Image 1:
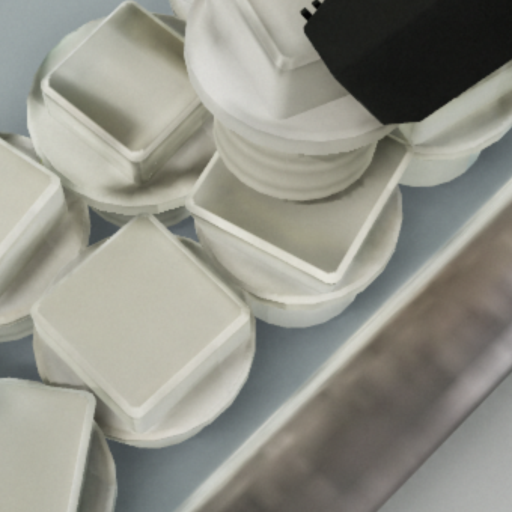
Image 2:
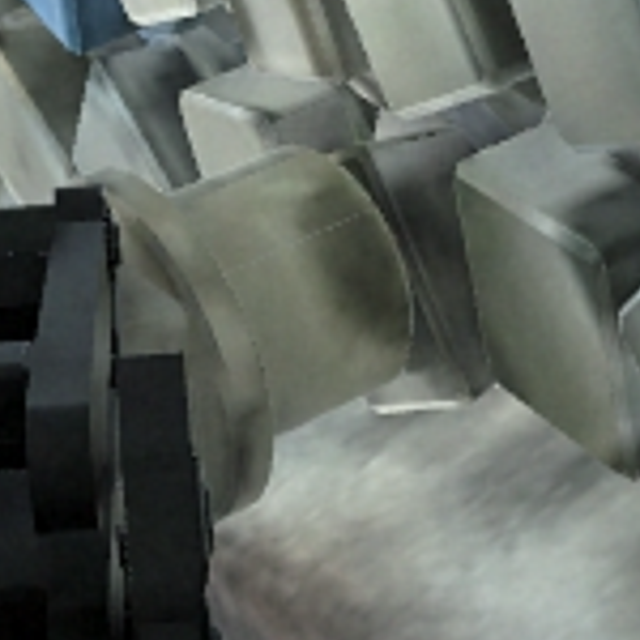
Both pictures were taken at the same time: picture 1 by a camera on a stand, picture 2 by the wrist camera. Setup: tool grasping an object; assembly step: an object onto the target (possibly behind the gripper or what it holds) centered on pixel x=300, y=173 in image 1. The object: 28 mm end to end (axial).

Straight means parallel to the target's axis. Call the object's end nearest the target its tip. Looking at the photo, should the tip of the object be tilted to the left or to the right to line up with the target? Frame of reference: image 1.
To the right.

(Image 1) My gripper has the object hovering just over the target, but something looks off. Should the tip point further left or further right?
Further right.

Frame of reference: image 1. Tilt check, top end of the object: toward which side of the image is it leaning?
Right

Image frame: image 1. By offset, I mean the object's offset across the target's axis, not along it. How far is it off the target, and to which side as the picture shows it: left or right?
0.9 mm to the left

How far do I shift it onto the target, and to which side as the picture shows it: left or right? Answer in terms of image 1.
0.9 mm to the right

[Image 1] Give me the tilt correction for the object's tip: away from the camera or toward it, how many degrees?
Away from the camera, 7°

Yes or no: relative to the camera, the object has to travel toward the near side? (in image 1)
Yes
